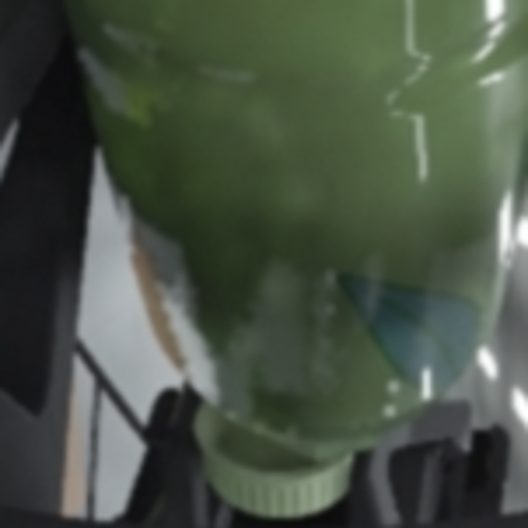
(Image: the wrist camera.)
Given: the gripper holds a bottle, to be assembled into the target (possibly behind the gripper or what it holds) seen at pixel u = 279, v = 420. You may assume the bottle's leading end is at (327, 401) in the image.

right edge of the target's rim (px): (354, 414)
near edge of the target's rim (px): (281, 474)
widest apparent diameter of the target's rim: 149 px
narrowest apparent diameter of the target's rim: 102 px
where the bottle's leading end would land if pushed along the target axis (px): (327, 419)
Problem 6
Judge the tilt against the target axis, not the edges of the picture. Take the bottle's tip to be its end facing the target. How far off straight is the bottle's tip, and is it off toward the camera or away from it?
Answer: 15°, away from the camera
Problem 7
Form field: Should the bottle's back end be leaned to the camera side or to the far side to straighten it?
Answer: The back end should be leaned 15° to the far side.
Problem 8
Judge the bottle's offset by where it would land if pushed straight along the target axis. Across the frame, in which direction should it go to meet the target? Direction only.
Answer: left
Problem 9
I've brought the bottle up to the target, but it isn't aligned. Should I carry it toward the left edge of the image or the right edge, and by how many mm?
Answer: The left edge, 9.1 mm
